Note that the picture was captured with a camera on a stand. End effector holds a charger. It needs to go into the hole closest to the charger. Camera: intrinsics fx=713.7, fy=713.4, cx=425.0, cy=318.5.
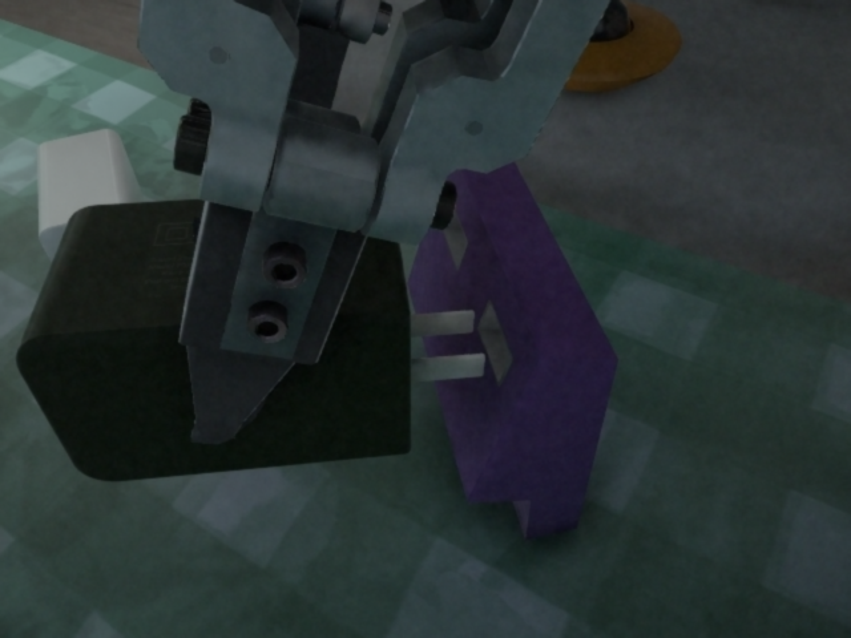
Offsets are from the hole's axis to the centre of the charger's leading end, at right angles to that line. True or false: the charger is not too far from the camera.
True
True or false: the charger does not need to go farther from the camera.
False
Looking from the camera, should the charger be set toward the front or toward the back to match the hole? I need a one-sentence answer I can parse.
It should be set toward the back.
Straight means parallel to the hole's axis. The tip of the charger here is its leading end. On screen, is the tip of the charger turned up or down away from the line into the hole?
up
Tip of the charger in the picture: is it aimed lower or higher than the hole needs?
higher
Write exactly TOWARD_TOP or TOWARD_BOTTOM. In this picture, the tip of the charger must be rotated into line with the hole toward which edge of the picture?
TOWARD_BOTTOM
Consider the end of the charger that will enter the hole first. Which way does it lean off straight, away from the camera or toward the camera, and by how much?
Toward the camera, 13.2°
